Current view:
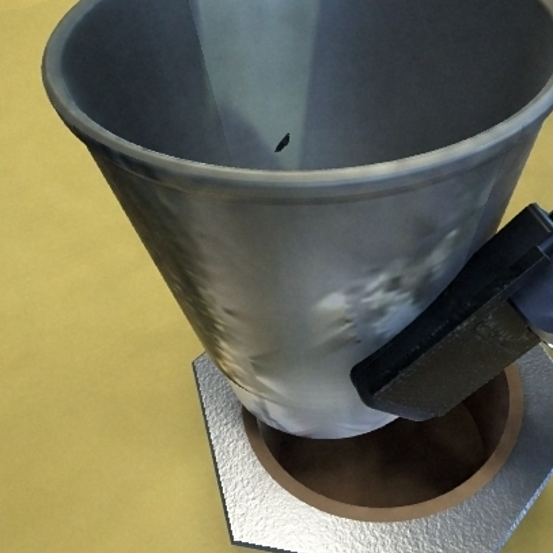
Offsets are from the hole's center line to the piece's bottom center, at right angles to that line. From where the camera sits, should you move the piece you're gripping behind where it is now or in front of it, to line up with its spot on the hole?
In front
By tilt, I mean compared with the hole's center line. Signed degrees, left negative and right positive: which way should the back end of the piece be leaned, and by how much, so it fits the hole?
-3°
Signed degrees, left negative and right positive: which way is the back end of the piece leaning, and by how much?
+3°
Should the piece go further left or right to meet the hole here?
right
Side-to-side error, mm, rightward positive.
-12 mm
